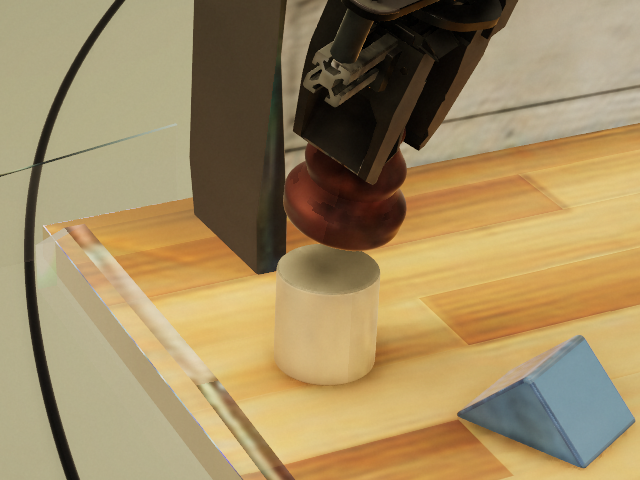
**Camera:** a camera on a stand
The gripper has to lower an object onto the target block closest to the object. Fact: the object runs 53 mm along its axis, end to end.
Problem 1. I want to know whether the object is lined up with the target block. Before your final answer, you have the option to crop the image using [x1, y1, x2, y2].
[200, 140, 410, 350]
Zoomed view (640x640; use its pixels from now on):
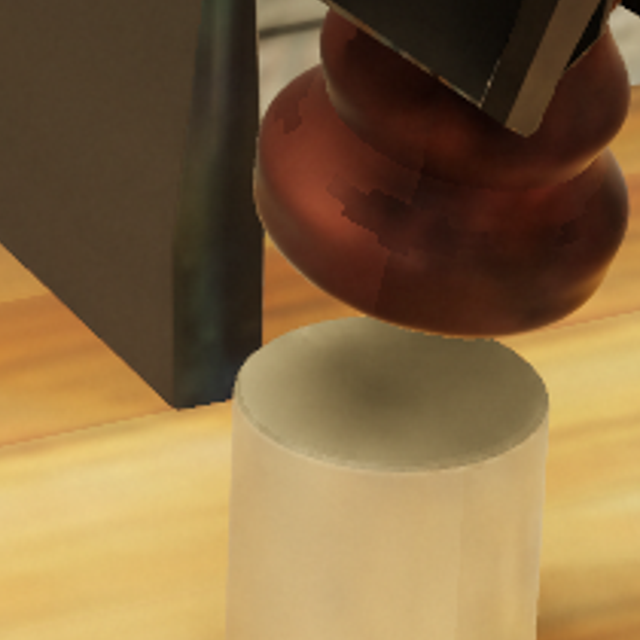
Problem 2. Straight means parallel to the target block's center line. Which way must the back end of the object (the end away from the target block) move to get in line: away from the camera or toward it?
Away from the camera
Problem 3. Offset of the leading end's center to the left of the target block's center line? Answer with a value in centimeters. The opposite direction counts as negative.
-0.21
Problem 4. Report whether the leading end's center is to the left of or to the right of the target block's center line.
right
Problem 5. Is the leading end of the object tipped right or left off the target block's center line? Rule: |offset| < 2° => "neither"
left
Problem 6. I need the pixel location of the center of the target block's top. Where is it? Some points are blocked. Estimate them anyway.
(392, 387)
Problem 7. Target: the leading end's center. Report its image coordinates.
(423, 247)
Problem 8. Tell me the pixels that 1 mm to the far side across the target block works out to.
5.4
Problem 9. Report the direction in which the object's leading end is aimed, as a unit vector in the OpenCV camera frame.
[-0.23, 0.79, 0.57]
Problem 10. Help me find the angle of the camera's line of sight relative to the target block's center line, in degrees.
61°
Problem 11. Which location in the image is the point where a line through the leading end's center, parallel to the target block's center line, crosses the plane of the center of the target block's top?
(415, 394)
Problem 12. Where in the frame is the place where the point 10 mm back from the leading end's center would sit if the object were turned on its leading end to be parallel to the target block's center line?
(428, 147)
